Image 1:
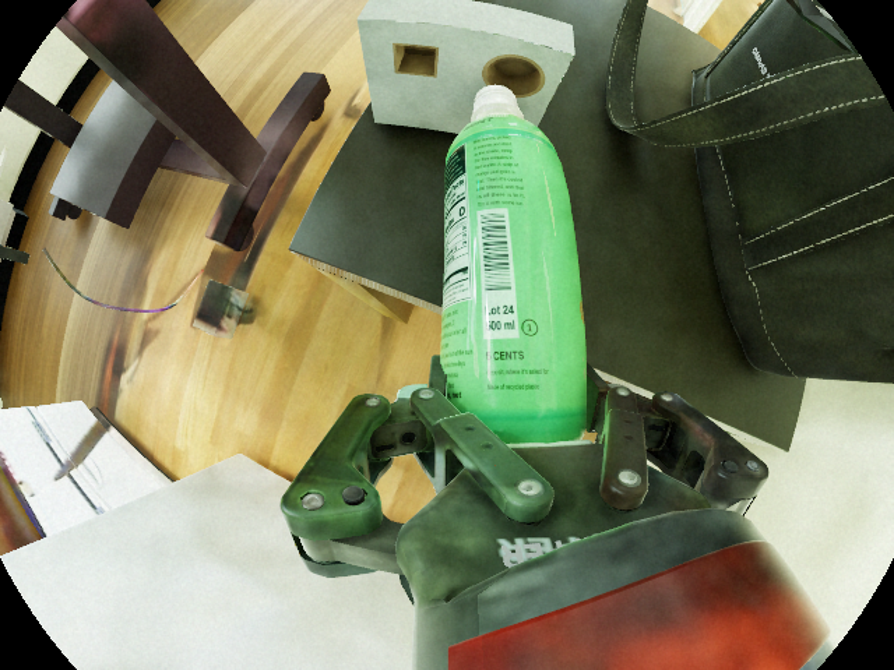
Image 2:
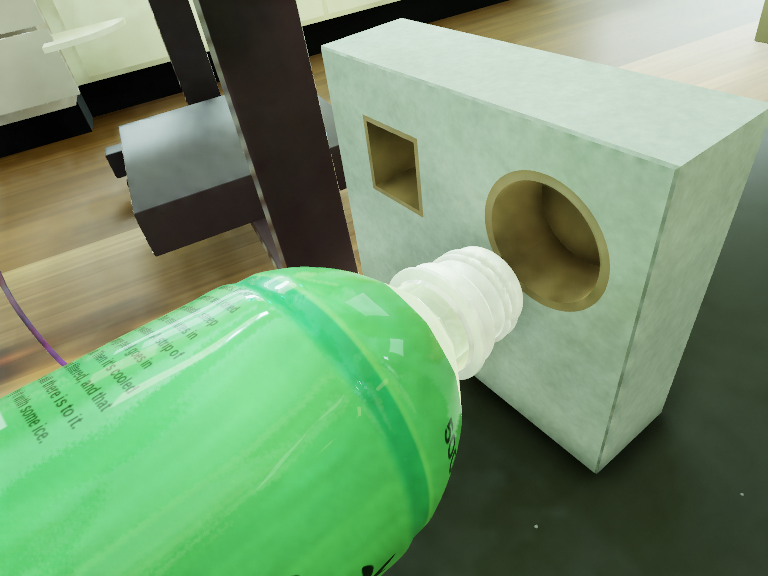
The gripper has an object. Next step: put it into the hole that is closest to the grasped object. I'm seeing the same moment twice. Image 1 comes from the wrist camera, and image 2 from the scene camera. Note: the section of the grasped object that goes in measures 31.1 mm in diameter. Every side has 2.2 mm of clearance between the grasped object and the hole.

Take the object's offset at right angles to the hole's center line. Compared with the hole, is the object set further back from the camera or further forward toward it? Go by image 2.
Further back

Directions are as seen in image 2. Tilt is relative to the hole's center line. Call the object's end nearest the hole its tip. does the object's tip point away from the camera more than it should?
yes

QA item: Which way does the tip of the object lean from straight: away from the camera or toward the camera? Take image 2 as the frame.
The tip leans 10° away from the camera.

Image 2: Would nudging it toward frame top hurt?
No

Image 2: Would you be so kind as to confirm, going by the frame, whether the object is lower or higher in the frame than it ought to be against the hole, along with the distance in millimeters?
Lower, 1.5 mm

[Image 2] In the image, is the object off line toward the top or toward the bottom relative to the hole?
Toward the bottom
